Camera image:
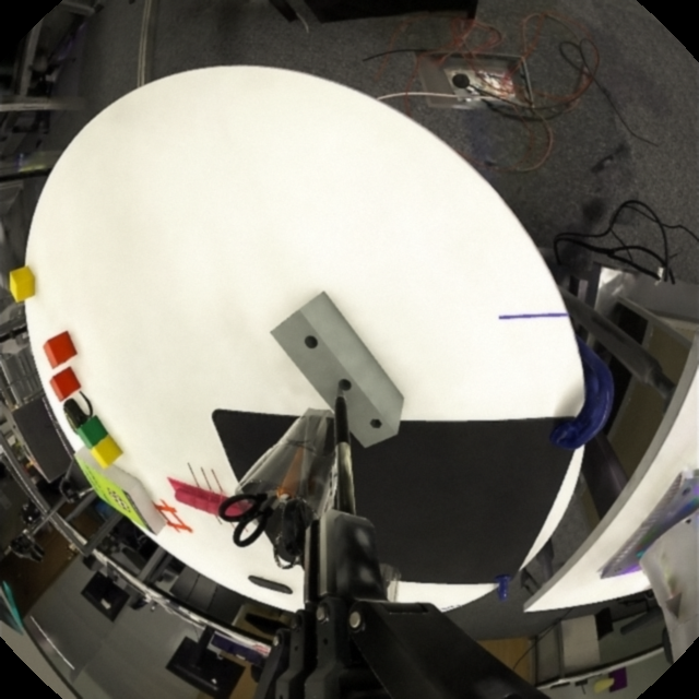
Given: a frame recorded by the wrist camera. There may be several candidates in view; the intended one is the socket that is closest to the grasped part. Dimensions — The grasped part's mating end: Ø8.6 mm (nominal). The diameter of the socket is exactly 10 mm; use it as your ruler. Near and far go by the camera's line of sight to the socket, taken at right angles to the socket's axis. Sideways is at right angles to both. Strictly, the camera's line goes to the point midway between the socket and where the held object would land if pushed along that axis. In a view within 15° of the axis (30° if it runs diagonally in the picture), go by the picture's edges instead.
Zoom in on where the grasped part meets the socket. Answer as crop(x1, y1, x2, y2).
crop(280, 320, 390, 430)
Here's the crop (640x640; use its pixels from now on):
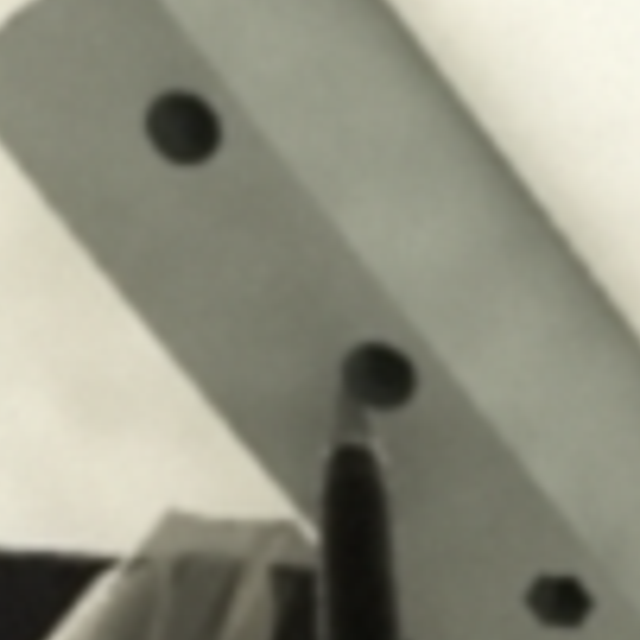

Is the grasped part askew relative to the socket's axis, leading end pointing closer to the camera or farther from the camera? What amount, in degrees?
8° farther

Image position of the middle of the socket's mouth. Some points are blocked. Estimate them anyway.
(378, 376)

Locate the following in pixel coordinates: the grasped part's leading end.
(349, 383)

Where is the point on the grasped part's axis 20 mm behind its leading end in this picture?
(353, 468)

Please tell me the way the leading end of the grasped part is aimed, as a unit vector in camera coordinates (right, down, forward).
[-0.05, -0.40, 0.91]

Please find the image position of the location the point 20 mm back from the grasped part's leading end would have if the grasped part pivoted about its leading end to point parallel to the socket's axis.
(303, 467)

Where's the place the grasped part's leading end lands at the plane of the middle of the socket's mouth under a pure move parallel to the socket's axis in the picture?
(354, 373)
